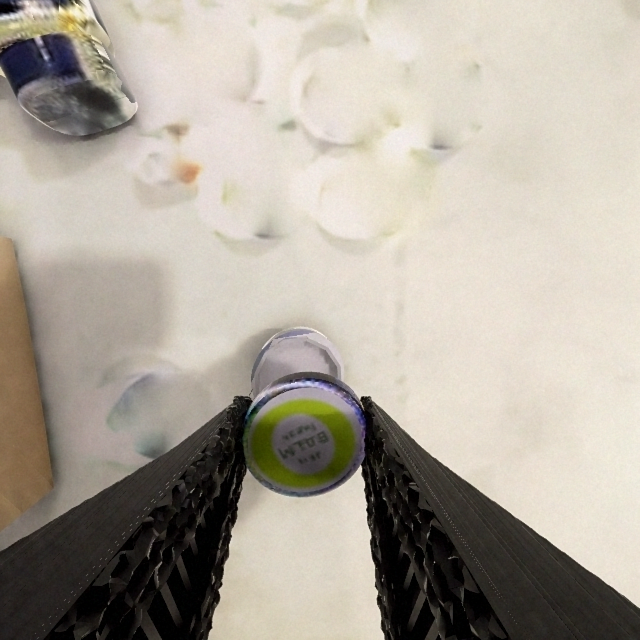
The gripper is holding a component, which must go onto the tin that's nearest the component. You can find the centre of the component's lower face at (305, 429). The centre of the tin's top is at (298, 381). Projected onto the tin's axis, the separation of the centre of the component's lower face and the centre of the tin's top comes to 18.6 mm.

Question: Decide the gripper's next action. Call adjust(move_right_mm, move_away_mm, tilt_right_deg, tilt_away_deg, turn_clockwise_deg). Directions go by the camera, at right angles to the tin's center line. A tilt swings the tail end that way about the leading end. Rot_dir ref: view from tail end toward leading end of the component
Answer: adjust(0.1, -11.1, 6, -5, 0)
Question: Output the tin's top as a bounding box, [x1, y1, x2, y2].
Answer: [254, 338, 341, 423]
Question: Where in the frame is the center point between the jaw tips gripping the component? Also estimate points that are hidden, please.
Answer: (306, 411)
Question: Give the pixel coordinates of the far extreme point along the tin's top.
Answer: (304, 423)
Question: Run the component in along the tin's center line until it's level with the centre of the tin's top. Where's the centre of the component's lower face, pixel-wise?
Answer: (302, 407)
